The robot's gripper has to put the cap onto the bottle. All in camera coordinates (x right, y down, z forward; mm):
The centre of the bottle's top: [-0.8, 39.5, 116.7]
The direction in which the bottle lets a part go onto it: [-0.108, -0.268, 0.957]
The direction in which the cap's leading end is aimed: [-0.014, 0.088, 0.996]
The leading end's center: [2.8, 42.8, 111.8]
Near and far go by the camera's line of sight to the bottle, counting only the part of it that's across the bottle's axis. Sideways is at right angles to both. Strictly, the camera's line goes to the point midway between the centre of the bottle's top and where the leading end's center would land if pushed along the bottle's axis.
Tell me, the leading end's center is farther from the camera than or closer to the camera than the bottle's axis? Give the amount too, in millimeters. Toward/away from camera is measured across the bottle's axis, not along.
farther, 2.3 mm
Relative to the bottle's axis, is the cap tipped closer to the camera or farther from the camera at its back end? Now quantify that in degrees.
closer, 21°
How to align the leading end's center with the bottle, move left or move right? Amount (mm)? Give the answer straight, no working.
left, 2.7 mm
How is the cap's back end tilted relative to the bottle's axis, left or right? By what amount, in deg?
left, 2°
